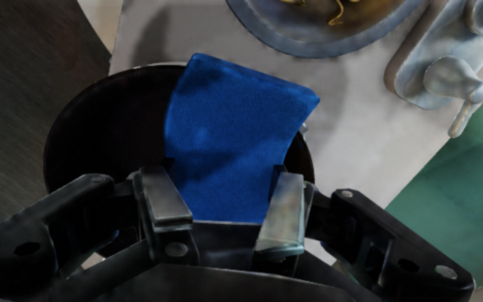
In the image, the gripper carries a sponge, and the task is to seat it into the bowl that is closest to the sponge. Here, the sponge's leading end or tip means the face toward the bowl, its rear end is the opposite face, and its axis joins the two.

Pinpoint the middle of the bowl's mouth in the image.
(183,199)

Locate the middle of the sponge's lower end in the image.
(225,164)

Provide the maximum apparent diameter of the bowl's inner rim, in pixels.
266

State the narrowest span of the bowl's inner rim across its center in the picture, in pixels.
207

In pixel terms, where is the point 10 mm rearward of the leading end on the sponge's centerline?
(225,173)

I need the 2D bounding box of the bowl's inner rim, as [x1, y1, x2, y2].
[46, 69, 311, 279]

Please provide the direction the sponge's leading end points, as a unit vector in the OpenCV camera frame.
[-0.03, -0.51, 0.86]

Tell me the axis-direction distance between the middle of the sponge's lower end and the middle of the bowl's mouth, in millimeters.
6.3

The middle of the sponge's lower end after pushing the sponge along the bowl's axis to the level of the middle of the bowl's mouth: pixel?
(225,158)

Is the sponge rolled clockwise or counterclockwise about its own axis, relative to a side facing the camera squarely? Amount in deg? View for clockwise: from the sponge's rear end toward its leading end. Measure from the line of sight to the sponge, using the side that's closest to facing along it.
10.9° clockwise

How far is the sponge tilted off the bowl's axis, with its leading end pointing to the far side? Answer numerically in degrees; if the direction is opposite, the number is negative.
4.0

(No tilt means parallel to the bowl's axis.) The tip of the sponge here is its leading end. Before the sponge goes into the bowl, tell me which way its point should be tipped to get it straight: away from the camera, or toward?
Toward

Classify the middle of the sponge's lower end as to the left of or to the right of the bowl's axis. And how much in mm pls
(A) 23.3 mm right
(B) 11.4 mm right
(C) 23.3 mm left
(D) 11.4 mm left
A

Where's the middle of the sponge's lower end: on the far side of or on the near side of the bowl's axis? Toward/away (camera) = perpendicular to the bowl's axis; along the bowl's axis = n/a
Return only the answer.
Near side

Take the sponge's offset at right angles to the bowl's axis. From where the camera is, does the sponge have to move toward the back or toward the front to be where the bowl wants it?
back
